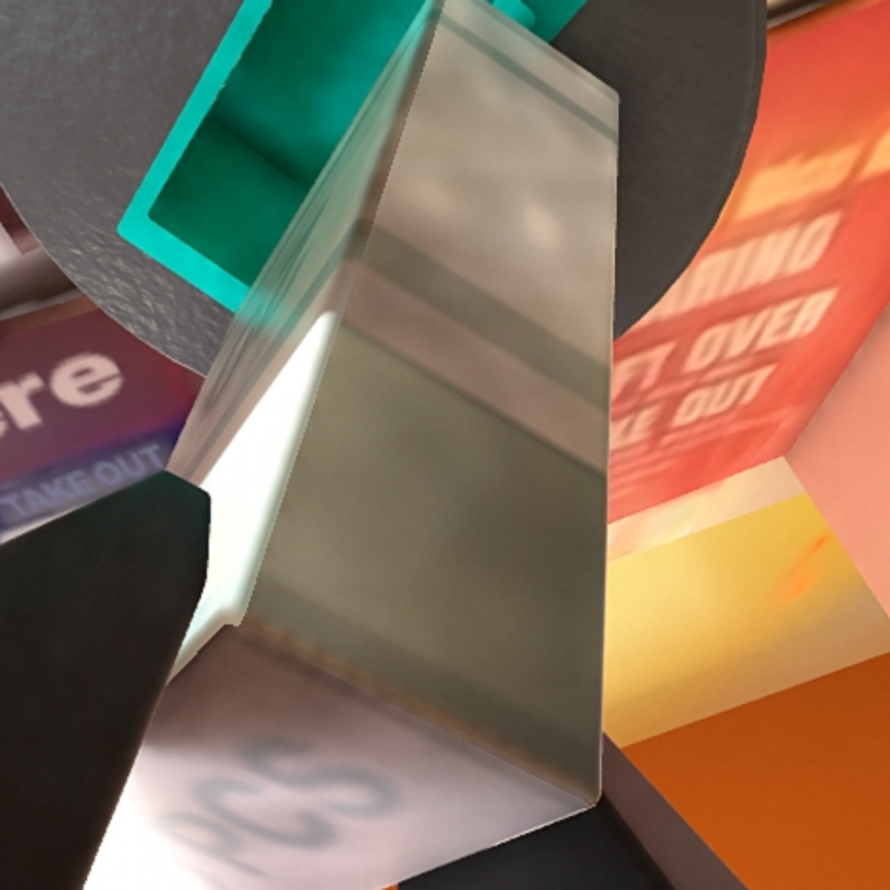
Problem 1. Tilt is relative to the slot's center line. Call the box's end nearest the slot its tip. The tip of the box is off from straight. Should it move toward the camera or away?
toward
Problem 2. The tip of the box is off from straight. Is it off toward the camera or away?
away
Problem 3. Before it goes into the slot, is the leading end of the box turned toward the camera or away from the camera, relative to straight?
away
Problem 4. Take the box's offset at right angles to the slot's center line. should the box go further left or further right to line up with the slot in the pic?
further left
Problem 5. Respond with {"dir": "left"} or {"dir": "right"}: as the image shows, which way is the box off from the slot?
{"dir": "right"}
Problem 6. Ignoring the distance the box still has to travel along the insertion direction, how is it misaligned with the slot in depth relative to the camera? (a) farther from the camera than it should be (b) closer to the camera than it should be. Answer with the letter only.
a
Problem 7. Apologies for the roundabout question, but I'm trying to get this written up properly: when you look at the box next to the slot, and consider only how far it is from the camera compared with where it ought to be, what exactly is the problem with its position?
It's too far from the camera
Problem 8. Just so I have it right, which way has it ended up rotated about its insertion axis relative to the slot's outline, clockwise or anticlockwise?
Anticlockwise
